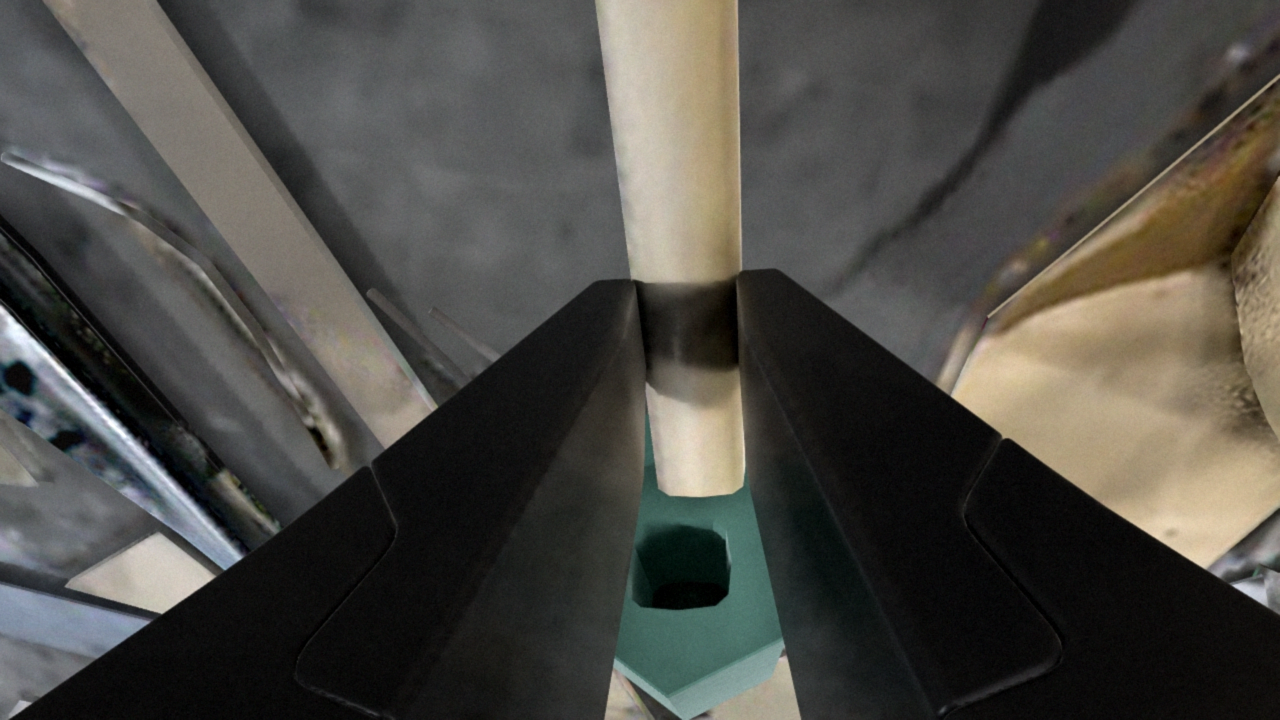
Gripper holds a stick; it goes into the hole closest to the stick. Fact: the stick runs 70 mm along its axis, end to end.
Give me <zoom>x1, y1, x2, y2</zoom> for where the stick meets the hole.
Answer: <zoom>400, 130, 980, 710</zoom>
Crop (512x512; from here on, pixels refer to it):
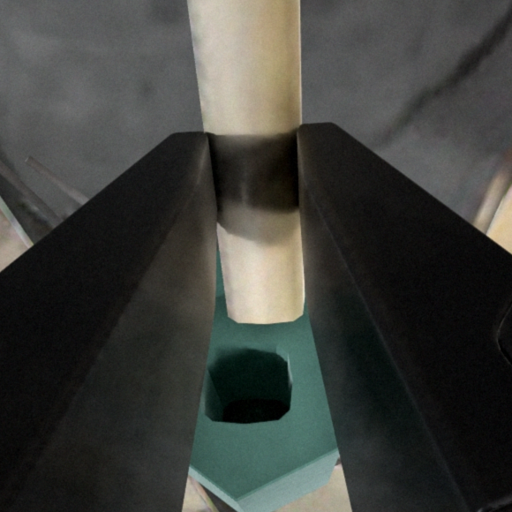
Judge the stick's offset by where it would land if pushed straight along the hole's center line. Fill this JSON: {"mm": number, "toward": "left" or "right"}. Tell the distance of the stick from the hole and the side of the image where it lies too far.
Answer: {"mm": 4.5, "toward": "right"}
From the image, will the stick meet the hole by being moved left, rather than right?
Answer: Yes
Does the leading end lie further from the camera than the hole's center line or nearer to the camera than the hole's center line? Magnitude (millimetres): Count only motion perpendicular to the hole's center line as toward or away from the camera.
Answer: 8.8 mm further
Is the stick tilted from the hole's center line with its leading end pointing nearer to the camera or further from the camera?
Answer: Nearer
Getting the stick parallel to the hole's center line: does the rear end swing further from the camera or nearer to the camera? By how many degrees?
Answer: 20° nearer
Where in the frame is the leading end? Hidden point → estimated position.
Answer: (265,304)
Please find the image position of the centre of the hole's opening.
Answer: (245,381)
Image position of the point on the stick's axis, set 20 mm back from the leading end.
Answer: (257,196)
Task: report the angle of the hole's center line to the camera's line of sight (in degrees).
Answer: 14
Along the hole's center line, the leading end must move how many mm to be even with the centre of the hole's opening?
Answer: Unclear from nearly end-on: about 0 to 9 mm. A look from the side would help.
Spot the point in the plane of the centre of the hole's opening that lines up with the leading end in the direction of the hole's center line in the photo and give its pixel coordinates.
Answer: (266,317)
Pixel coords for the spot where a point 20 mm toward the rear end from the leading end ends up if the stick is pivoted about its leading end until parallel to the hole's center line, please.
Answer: (259,245)
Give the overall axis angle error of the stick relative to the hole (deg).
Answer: 20
